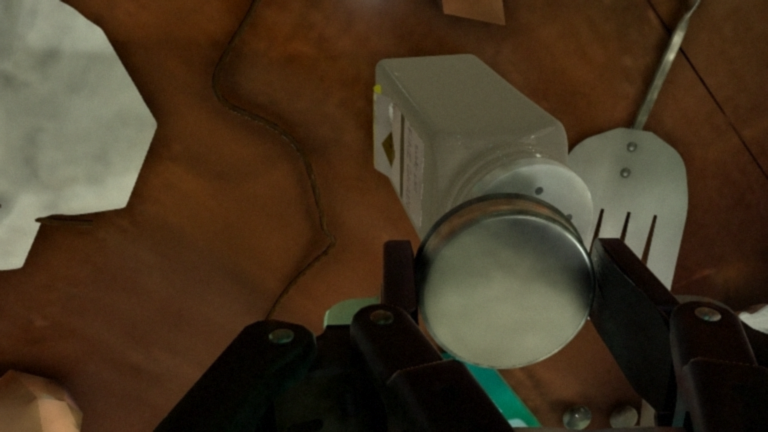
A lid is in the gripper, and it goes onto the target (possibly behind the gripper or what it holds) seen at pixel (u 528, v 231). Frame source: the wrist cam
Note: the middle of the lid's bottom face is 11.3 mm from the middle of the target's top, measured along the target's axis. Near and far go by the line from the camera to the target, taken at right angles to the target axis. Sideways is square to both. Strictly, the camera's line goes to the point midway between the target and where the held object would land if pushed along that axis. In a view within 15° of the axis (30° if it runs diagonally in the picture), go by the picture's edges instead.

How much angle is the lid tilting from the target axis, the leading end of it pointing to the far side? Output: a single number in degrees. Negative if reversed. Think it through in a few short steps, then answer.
Leading end at (499, 274)
10 mm back along its center line: (506, 292)
If it were straight, that would be at (514, 297)
The difference has a component of 7.4 px to the near side
At about 3.09 px/mm, that's 7.4 / 3.09 = 2.4 mm
Its rear end leans asin(2.4 / 10) = 14° that way, so its leading end points to the far side
Final answer: 14
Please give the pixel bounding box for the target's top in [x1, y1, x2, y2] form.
[459, 165, 594, 290]
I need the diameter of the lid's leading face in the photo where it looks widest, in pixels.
176 px
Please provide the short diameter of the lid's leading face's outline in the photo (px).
155 px
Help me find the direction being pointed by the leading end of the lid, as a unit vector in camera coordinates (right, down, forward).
[-0.01, -0.36, 0.93]
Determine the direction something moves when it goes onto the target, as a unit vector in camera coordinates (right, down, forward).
[-0.23, -0.47, 0.85]
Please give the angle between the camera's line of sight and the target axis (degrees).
40°
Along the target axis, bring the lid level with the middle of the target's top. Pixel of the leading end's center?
(483, 251)
